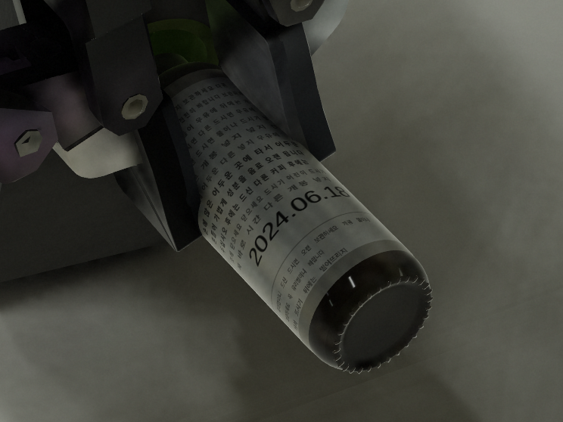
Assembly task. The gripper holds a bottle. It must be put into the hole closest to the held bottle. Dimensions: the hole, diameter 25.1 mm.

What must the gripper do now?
Tilt the bottle's rear end 10 degrees to the left and 4 degrees further from the camera, pivoting on its leading end. Shift the bottle 1.5 mm further from the camera. Then guide it straight in.
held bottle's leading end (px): (153, 88)
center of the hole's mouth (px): (146, 78)
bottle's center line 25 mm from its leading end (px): (229, 166)
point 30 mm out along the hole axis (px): (216, 195)
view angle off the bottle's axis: 51 degrees
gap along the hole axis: 4.0 mm
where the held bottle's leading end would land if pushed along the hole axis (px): (144, 74)
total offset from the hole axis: 1.5 mm
